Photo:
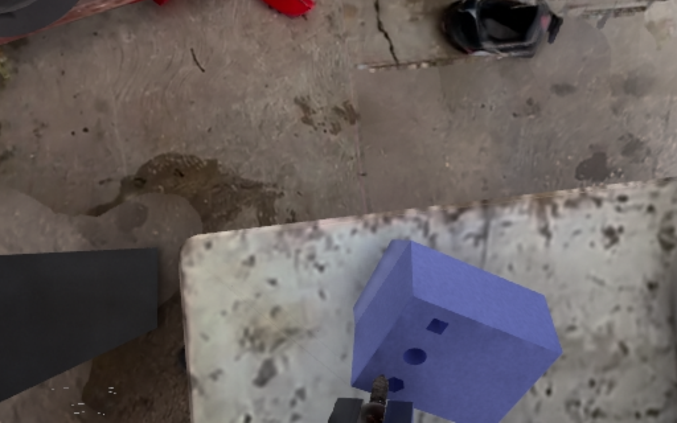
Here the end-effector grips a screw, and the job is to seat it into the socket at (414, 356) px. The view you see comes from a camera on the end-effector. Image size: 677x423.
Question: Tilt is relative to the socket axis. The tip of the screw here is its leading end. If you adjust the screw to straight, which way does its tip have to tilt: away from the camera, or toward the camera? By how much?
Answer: Toward the camera, 7 degrees
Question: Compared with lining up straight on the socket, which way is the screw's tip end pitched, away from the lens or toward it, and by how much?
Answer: Away from the lens, 7°
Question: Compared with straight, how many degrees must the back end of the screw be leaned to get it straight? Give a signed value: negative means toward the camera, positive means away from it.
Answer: +7°
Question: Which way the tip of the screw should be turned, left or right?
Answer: It should be turned to the left.
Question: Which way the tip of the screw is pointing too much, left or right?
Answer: It points too much to the right.
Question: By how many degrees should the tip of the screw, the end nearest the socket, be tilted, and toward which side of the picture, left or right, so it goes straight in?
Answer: 6° to the left
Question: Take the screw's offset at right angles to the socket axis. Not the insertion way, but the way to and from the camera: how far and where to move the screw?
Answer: 4 mm closer to the camera
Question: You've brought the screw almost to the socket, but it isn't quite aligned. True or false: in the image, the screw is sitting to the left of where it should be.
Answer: True
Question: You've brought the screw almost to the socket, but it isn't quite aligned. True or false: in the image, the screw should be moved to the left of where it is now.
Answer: False
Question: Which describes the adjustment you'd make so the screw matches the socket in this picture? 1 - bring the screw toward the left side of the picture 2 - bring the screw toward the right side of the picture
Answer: 2
